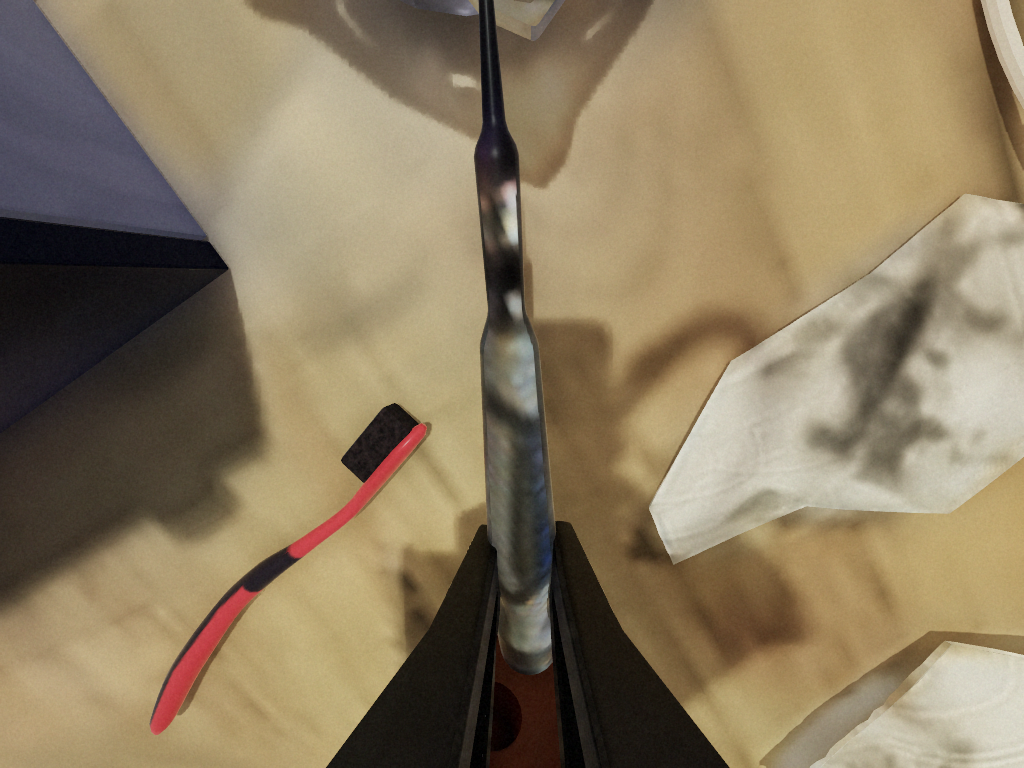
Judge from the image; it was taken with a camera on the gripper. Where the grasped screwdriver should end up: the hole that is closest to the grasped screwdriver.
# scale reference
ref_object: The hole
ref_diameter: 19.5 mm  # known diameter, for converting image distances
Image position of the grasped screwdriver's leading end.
[528, 642]
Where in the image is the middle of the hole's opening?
[490, 713]
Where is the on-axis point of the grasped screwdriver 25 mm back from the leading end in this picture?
[525, 588]
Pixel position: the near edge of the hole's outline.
[480, 749]
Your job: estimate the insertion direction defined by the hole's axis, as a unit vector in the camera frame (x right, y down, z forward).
[-0.18, 0.95, 0.26]
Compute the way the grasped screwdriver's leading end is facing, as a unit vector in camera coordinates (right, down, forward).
[0.06, 0.88, 0.47]
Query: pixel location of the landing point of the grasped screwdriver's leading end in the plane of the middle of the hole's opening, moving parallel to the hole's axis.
[513, 706]
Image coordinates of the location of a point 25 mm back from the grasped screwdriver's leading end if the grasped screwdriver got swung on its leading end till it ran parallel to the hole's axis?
[545, 572]
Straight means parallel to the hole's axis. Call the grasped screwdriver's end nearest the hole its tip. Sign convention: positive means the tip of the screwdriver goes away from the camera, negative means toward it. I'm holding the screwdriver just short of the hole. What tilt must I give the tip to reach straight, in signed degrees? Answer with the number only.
-16
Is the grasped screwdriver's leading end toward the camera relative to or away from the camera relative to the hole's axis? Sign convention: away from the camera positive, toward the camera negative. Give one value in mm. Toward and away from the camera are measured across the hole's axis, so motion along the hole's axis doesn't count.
+4
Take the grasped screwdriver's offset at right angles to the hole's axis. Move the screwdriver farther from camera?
No
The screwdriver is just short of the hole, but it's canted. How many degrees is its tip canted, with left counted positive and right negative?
-10°
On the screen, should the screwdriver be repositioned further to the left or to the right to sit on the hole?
It should be repositioned further to the left.
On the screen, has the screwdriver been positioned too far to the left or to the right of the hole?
It has been positioned too far to the right.
